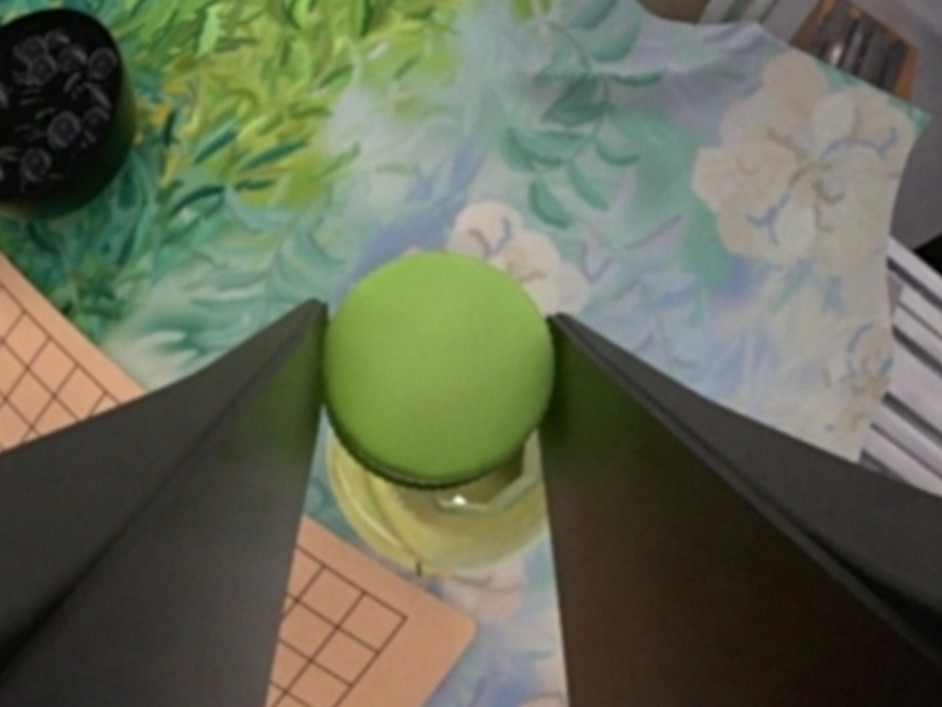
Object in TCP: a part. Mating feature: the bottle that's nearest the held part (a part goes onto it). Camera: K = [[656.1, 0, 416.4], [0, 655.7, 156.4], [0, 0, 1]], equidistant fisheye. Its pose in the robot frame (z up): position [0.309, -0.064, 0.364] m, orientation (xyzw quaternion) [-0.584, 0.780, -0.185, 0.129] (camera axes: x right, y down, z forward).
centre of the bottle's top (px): (477, 447)
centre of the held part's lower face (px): (431, 382)
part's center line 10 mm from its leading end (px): (435, 373)
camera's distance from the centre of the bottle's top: 11.7 cm
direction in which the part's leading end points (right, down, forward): [-0.04, 0.45, 0.89]

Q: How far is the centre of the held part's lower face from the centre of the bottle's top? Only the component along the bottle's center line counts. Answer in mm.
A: Unclear when looking along the axis: about 13 to 26 mm. A look from the side would help.
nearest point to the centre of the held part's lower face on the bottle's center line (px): (489, 445)
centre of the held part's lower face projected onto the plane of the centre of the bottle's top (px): (427, 392)

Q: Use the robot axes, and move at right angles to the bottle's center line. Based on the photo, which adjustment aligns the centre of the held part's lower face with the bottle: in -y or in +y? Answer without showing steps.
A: -y

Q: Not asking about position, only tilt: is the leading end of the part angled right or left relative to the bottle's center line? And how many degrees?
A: 1 deg left

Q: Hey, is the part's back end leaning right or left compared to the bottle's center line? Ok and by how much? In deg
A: 1 deg right

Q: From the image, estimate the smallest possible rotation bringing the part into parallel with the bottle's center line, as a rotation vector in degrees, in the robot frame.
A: [-2, 0, 0]

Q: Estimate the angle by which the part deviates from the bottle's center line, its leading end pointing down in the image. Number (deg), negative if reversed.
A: 1

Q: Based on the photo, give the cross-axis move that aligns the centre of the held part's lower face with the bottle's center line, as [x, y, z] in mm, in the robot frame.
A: [-11.9, -5.5, 0.0]

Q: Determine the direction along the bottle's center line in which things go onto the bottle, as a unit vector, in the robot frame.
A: [0.00, 0.00, -1.00]

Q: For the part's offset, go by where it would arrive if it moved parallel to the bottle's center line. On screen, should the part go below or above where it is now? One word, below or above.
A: below

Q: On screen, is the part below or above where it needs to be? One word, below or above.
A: above

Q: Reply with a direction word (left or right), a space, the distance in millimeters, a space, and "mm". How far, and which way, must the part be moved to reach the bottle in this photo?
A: right 8.6 mm

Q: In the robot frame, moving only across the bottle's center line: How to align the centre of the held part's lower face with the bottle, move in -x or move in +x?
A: -x
